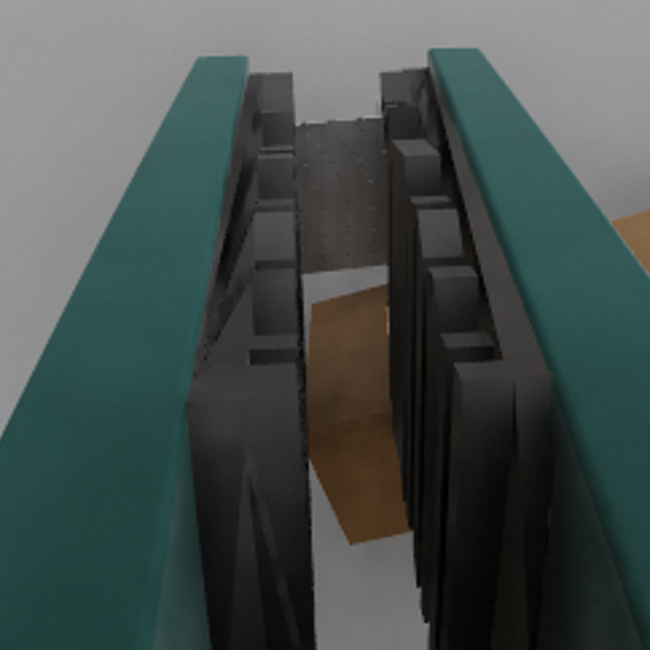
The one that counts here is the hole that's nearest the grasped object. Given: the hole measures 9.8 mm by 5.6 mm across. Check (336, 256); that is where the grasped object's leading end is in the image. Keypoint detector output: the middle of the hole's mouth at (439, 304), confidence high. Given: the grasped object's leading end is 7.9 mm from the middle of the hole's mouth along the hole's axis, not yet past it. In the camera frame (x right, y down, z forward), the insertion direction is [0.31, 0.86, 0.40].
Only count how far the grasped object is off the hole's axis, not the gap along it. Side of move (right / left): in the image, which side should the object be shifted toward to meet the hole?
Right
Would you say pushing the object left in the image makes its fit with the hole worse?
Yes
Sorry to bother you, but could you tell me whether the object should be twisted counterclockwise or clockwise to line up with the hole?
Clockwise
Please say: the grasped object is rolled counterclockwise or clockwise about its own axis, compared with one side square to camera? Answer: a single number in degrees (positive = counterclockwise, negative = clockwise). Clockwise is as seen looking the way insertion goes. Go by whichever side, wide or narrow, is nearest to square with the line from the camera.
10
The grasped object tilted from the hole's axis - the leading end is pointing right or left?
Left
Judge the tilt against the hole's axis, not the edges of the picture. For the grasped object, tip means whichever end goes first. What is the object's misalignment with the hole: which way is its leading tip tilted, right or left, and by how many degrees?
Left, 17 degrees
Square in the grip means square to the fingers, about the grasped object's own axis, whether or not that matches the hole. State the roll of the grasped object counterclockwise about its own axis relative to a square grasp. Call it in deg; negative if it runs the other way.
9
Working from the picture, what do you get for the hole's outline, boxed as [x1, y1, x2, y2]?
[386, 274, 495, 336]
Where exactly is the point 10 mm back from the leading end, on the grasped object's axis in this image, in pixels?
(333, 150)
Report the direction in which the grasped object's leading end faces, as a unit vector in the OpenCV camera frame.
[0.02, 0.91, 0.42]
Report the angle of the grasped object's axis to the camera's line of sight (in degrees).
61 deg
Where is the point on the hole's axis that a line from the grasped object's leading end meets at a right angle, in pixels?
(414, 231)
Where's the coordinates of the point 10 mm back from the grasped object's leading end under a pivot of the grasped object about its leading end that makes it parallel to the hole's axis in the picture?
(298, 155)
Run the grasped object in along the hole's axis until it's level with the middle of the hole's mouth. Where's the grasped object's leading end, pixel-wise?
(364, 329)
